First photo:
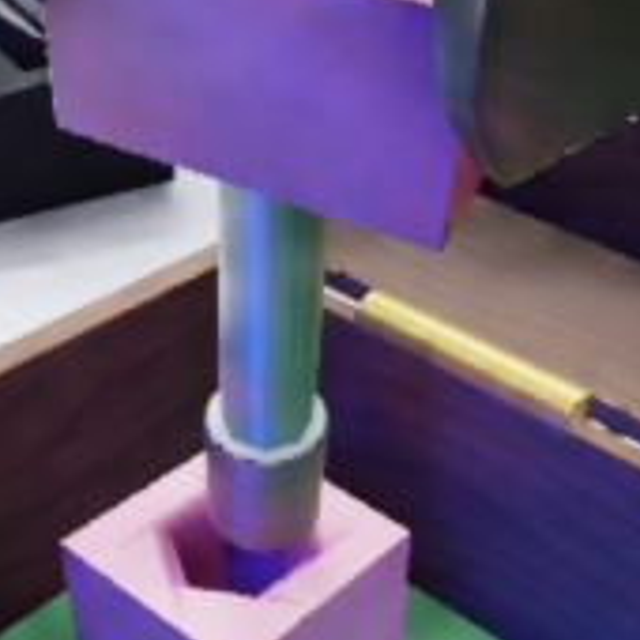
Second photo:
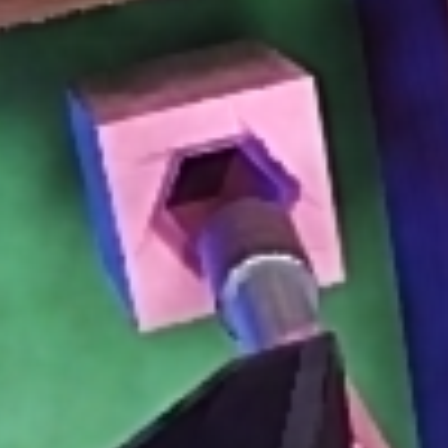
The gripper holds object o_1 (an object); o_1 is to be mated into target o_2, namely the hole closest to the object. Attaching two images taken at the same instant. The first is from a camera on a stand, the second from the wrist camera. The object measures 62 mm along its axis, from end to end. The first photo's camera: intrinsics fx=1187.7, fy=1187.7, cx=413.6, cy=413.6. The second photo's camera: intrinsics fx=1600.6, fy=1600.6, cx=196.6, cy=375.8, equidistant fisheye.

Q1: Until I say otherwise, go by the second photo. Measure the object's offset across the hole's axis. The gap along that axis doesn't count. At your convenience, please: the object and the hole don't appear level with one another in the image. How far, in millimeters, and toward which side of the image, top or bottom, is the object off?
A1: Toward the bottom, 2.7 mm
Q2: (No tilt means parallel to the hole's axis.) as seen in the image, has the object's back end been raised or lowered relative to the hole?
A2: it's been lowered.
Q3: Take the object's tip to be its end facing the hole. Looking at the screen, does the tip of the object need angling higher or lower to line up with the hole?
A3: Lower
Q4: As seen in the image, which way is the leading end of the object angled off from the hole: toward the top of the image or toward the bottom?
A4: top
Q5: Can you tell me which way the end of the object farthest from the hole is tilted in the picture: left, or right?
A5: Left
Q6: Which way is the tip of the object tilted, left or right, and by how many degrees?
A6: Right, 5 degrees
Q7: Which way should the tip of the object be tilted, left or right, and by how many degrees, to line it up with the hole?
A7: Left, 5 degrees
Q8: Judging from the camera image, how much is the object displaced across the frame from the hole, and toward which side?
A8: 1.4 mm toward the right
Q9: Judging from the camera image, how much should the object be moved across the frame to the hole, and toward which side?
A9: 1.4 mm toward the left
